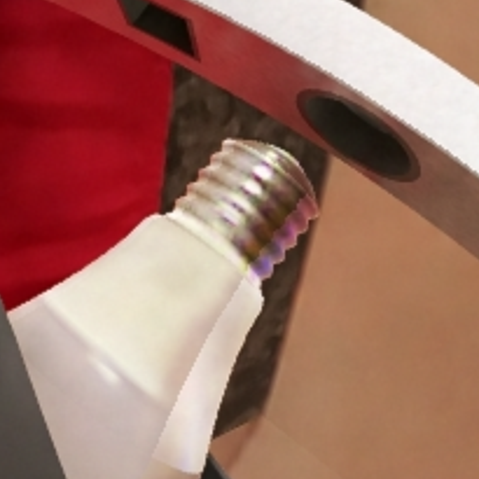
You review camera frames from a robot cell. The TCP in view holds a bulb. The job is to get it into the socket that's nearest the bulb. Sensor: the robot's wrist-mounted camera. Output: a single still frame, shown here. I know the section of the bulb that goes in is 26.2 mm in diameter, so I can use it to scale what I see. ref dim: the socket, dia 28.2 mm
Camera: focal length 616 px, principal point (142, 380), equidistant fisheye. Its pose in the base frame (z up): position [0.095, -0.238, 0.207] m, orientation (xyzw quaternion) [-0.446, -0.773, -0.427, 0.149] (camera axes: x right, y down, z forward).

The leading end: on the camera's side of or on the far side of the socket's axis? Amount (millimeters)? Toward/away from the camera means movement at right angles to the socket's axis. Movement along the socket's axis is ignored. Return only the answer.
2.2 mm to the camera's side
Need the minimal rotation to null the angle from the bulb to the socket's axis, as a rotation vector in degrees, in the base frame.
[0, -3, 3]
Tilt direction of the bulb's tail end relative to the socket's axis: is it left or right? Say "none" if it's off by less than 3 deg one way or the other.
left
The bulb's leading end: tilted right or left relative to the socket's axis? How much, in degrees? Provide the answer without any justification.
4 deg right
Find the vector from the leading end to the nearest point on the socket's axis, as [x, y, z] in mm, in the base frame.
[0.0, 7.8, 7.2]
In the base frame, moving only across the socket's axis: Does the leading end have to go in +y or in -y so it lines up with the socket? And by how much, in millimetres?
7.8 mm +y
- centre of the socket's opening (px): (357, 137)
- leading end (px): (286, 158)
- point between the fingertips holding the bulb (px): (74, 372)
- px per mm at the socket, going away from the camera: 1.5
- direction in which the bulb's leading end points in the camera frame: [0.61, -0.78, -0.14]
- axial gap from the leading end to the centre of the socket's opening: 14.9 mm
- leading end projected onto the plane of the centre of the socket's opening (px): (321, 108)
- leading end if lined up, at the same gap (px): (323, 187)
